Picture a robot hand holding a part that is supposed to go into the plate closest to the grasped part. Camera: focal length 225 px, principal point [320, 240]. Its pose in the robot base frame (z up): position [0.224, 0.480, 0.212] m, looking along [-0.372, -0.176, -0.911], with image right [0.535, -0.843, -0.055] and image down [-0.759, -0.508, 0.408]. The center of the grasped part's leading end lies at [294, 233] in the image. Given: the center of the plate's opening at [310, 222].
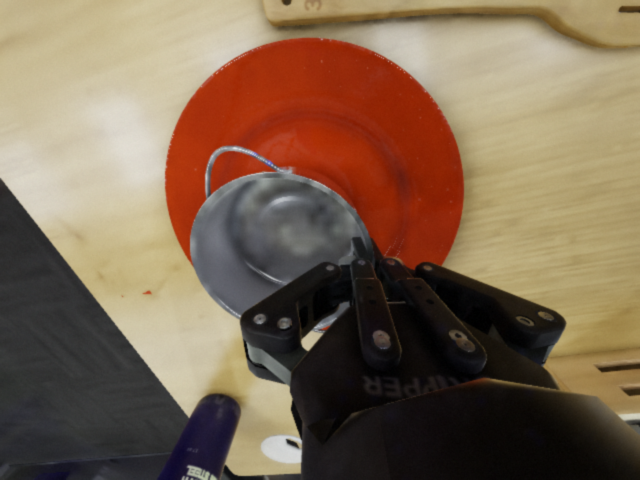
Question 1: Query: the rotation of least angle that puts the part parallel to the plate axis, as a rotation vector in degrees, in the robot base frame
[-1, 1, 0]
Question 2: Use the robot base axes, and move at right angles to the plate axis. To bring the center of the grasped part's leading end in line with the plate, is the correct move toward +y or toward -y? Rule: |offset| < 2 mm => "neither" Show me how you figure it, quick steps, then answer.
Move to the right ≈ 10.2 mm, along [0.22, -0.98, 0.00]
Move away from the viewer ≈ -12.0 mm, along [-0.98, -0.22, 0.00]
y: 10.2 × -0.98 + -12.0 × -0.22 = -7.4 mm
=> -y
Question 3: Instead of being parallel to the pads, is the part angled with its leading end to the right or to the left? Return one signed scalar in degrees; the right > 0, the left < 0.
4
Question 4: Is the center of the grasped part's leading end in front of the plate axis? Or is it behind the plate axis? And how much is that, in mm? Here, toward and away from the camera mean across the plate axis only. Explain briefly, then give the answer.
Leading end at [294, 233], plate at [310, 222]
Gap along the axis ≈ 5.8 mm
Pushed straight in, it lands at [295, 230]
Its miss has a component of 12.5 px away from the viewer
Scale that way ≈ 1.04 px/mm
Offset = 12.5 / 1.04 = 12.0 mm
=> behind, 12.0 mm
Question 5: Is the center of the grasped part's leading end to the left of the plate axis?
yes
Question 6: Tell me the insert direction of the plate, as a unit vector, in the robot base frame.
[0.00, 0.00, -1.00]
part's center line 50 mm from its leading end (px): [282, 262]
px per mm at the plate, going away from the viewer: 1.1
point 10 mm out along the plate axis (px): [309, 226]
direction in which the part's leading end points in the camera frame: [0.05, -0.42, 0.90]
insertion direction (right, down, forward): [0.06, -0.41, 0.91]
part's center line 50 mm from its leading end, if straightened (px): [282, 261]
